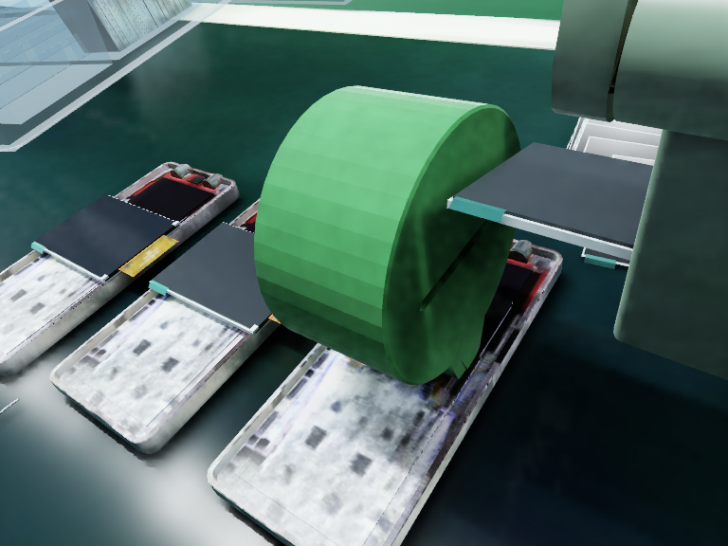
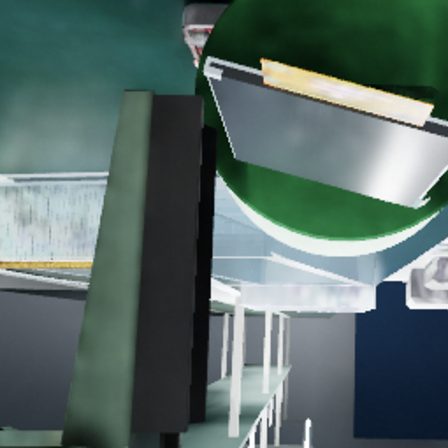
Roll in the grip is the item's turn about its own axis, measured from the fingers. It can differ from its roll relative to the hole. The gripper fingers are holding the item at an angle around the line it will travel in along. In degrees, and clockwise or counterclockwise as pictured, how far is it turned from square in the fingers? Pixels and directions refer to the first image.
15.0 degrees, clockwise
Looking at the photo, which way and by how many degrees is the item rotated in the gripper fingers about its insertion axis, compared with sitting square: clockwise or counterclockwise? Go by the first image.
clockwise, 15.0°
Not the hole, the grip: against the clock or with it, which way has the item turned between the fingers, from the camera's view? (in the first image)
with
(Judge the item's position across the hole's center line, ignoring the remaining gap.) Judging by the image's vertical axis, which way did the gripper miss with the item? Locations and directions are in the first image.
Up
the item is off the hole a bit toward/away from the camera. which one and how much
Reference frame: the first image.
toward, 12.5 mm
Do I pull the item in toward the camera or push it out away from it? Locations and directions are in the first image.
Push it out away from the camera, 12.5 mm.
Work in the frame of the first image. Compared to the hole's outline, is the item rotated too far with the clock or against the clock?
with
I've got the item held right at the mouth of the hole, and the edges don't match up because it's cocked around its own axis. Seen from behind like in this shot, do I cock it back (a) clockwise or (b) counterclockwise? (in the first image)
b
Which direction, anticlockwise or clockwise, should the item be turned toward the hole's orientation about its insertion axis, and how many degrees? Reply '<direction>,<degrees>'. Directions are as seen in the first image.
anticlockwise,14.0
